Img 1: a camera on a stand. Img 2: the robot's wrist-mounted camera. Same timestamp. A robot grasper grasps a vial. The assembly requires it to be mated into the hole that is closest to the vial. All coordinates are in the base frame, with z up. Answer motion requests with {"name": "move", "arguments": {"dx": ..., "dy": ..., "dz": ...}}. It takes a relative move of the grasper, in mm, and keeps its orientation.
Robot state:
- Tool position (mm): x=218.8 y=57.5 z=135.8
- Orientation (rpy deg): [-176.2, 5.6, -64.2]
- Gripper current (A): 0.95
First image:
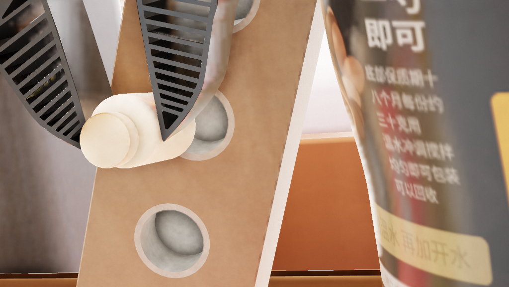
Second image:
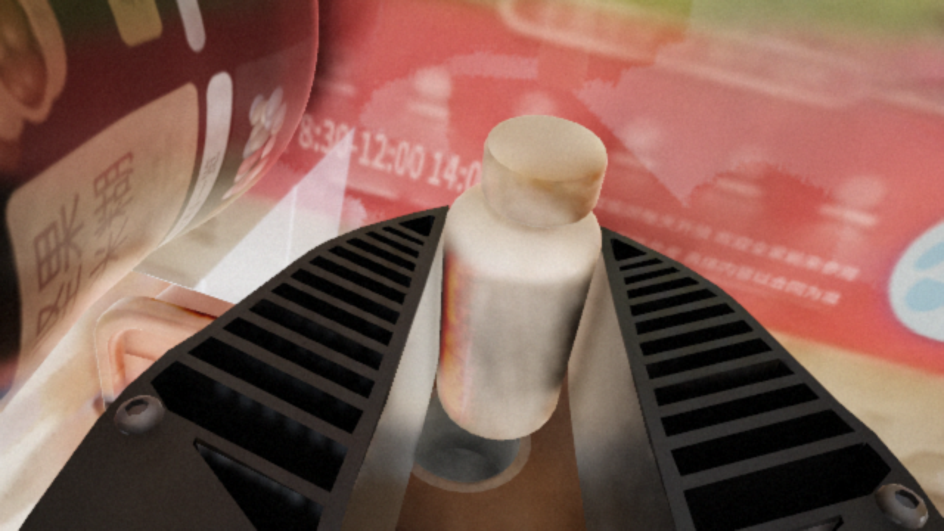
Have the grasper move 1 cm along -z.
{"name": "move", "arguments": {"dx": 0.0, "dy": 0.0, "dz": -10.0}}
